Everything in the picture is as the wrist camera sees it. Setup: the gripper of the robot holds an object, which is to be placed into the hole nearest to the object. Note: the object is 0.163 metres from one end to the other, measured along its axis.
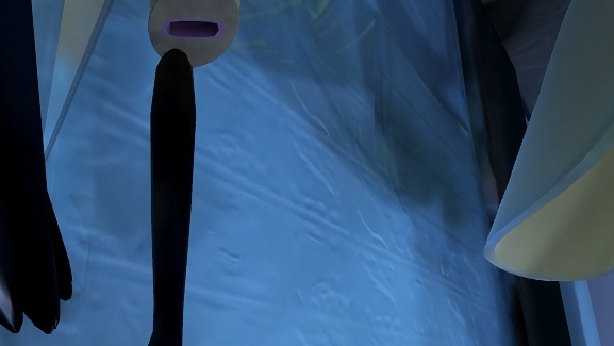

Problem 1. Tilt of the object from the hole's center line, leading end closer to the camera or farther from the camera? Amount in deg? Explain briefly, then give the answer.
If it were straight, the object would be seen about 42° from end-on
It's seen about 50° from end-on
Its tail end leans 50 - 42 = 8° farther from the camera, so its leading end points closer to the camera
Final answer: 8° closer
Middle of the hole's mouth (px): (192, 29)
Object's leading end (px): (175, 51)
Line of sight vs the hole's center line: 40°
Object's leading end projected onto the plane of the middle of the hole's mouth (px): (176, 31)
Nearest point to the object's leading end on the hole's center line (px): (191, 49)
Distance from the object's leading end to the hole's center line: 5.1 mm
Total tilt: 9°
